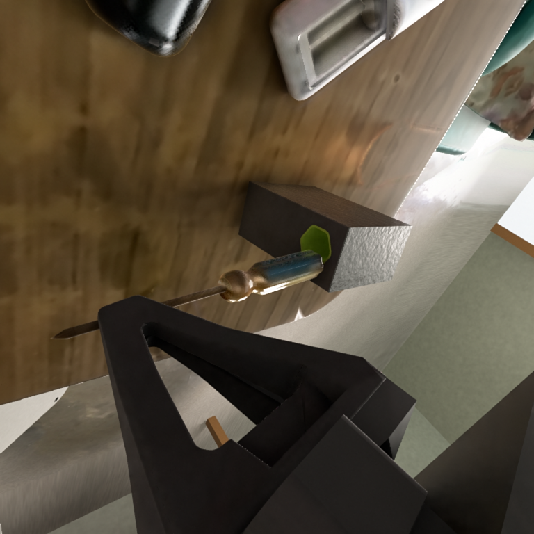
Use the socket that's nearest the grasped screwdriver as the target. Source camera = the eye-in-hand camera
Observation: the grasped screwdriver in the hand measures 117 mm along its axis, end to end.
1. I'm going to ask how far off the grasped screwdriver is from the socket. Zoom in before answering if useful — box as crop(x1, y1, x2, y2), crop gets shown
crop(230, 190, 360, 320)
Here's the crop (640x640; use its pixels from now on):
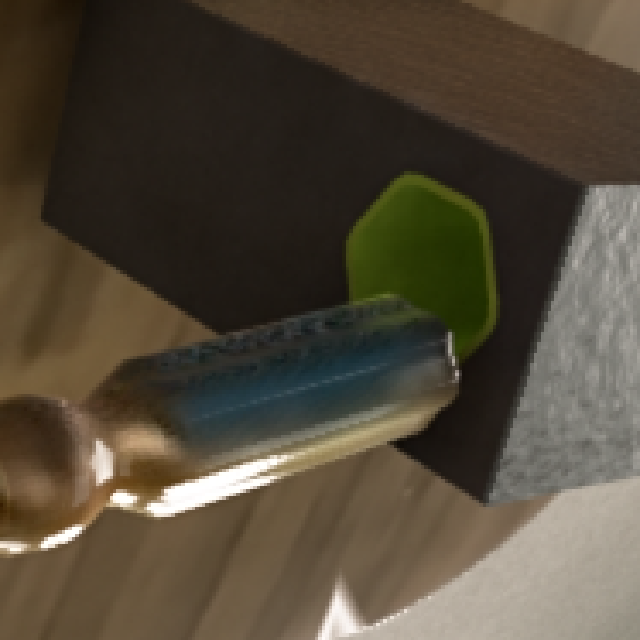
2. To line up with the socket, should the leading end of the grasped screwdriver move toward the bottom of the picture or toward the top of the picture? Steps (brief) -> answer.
Leading end at (422, 357), socket at (418, 280)
Gap along the axis ≈ 2.0 mm
Pushed straight in, it lands at (435, 355)
Its miss has a component of 77.1 px toward the bottom of the picture
Scale that way ≈ 10.06 px/mm
Offset = 77.1 / 10.06 = 7.7 mm
So: Up
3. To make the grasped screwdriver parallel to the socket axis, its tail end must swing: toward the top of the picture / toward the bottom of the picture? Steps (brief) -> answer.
Leading end at (422, 357)
30 mm back along its center line: (206, 420)
If it were straight, that would be at (195, 383)
The difference has a component of 36.9 px toward the bottom of the picture
At about 11.38 px/mm, that's 36.9 / 11.38 = 3.2 mm
Its tail end leans asin(3.2 / 30) = 6° that way, so its leading end points toward the top of the picture
So: Up
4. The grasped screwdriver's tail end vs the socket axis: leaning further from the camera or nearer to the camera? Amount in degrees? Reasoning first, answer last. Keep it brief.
If it were straight, the grasped screwdriver would be seen about 42° from end-on
It's seen about 41° from end-on
Its tail end leans 42 - 41 = 1° nearer to the camera, so its leading end points further from the camera
So: 1° nearer
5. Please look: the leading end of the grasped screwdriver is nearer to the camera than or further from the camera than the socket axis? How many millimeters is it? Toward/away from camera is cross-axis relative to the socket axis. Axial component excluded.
1.3 mm nearer
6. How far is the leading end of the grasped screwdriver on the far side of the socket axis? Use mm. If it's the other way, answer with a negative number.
-1.3
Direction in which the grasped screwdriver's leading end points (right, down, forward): [0.72, -0.19, 0.67]
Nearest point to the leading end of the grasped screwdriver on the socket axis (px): (405, 281)
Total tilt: 6°
